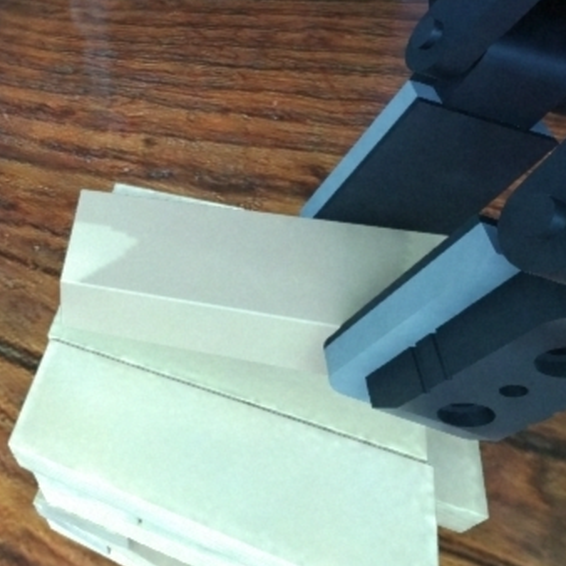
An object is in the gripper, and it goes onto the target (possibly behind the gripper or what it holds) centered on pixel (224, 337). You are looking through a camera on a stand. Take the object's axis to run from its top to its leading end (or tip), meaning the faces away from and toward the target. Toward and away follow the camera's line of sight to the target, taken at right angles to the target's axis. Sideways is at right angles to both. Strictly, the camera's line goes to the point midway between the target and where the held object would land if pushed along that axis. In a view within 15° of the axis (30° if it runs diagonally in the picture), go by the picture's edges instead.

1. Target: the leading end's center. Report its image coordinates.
(256, 308)
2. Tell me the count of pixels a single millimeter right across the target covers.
5.0
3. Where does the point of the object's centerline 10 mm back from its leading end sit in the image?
(268, 276)
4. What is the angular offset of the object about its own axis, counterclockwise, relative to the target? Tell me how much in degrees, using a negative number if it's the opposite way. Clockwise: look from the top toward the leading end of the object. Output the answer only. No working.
10.2
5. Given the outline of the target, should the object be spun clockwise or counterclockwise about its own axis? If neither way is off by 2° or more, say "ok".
clockwise
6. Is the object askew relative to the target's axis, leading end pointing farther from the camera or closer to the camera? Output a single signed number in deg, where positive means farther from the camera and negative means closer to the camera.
-7.3
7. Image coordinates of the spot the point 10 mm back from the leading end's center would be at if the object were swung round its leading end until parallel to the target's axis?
(263, 281)
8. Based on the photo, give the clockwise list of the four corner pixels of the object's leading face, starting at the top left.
(80, 235), (450, 289), (497, 408), (60, 327)
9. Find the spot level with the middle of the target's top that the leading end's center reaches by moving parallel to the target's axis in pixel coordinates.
(247, 340)
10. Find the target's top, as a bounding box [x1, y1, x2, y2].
[45, 249, 430, 464]
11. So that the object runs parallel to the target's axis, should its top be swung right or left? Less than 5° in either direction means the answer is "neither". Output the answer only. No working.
neither
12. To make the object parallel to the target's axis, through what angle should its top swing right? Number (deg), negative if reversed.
-3.3
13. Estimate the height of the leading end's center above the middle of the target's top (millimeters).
14.1
